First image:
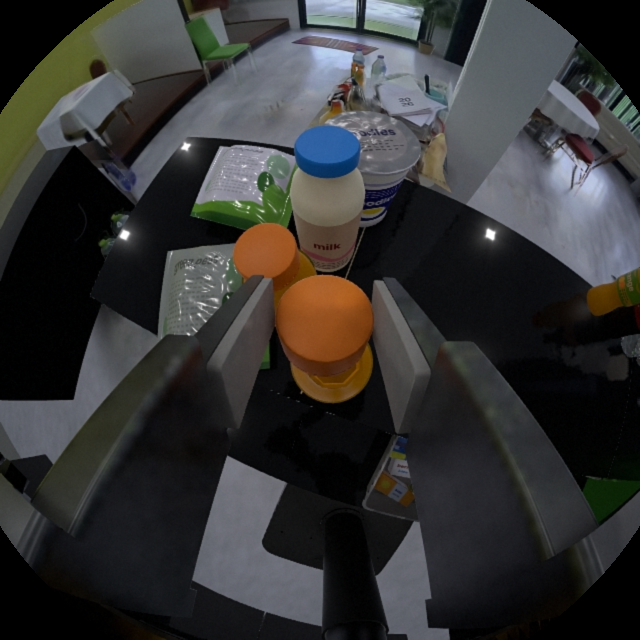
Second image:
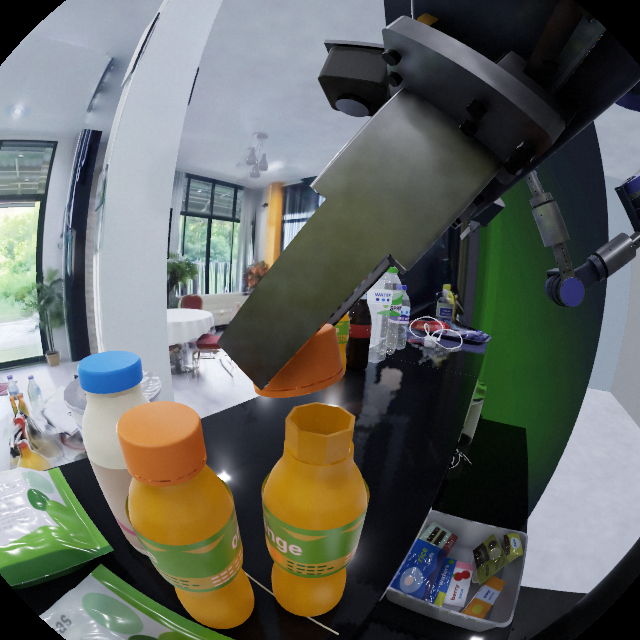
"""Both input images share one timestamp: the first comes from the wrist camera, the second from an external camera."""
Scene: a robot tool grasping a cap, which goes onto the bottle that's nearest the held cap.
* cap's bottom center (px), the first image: (324, 335)
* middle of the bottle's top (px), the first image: (333, 358)
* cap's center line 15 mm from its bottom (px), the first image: (324, 317)
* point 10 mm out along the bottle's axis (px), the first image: (334, 357)
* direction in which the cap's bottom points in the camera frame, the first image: [0.00, 0.44, 0.90]
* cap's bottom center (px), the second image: (299, 381)
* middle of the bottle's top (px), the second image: (321, 417)
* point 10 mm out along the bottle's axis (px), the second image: (322, 394)
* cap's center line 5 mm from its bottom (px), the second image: (296, 368)
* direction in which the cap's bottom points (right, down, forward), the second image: [0.18, 0.98, 0.09]
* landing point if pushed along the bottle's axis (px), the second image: (297, 418)
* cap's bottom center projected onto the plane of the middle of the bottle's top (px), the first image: (324, 340)
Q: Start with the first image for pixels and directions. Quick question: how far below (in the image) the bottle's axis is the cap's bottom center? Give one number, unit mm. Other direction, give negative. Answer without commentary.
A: -8.0
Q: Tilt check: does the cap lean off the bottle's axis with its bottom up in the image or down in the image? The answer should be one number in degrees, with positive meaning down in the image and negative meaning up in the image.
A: 15
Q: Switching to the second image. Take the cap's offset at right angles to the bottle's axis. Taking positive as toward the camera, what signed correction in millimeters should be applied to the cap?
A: -1.8 mm
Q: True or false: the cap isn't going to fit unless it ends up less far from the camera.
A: False
